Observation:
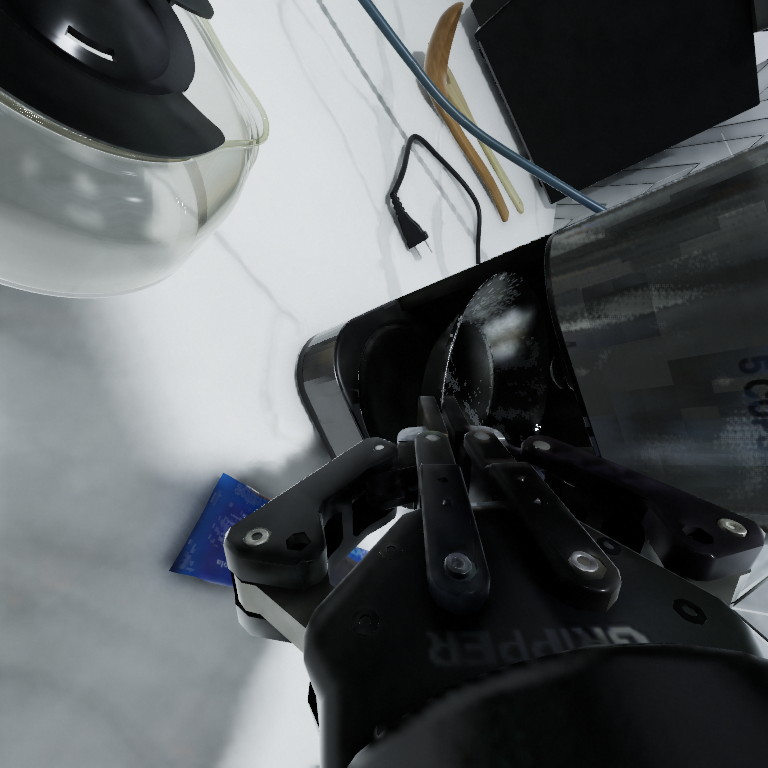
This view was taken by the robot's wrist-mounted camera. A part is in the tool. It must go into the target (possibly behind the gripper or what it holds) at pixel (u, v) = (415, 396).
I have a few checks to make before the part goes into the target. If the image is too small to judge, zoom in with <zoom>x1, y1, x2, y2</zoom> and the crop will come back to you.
<zoom>200, 220, 570, 590</zoom>
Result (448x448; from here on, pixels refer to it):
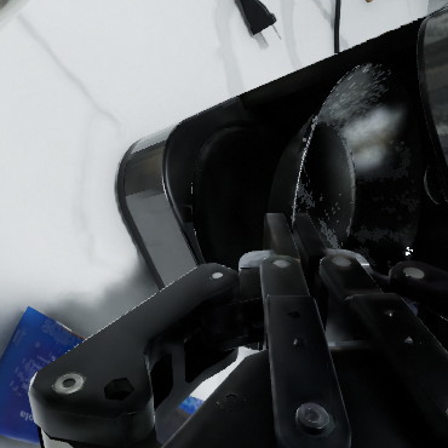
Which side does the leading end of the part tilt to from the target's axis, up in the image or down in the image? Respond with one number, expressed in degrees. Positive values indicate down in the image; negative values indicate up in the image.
-15
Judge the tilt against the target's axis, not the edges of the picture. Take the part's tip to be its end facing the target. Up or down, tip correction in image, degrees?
Down 15°
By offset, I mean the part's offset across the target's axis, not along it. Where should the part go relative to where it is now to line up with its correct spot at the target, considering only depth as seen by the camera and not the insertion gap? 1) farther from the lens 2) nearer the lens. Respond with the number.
1
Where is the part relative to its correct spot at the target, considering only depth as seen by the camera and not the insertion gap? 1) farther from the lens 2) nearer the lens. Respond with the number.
2
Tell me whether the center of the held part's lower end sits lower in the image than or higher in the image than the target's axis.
lower
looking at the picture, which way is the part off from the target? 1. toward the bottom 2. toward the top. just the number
1
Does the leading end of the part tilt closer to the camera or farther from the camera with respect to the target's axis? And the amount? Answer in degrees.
farther, 2°
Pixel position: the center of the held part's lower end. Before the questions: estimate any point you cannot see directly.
(316, 206)
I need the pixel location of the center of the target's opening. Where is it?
(261, 213)
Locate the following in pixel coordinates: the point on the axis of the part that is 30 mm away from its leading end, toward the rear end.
(373, 213)
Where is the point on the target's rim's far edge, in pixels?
(310, 204)
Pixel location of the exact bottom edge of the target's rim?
(278, 308)
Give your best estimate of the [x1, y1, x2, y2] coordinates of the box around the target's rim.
[193, 121, 312, 310]
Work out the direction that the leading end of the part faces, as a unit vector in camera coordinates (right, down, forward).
[-0.73, -0.10, 0.68]
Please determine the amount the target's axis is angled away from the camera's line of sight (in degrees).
53°
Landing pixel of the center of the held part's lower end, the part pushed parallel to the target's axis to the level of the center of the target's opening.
(241, 220)
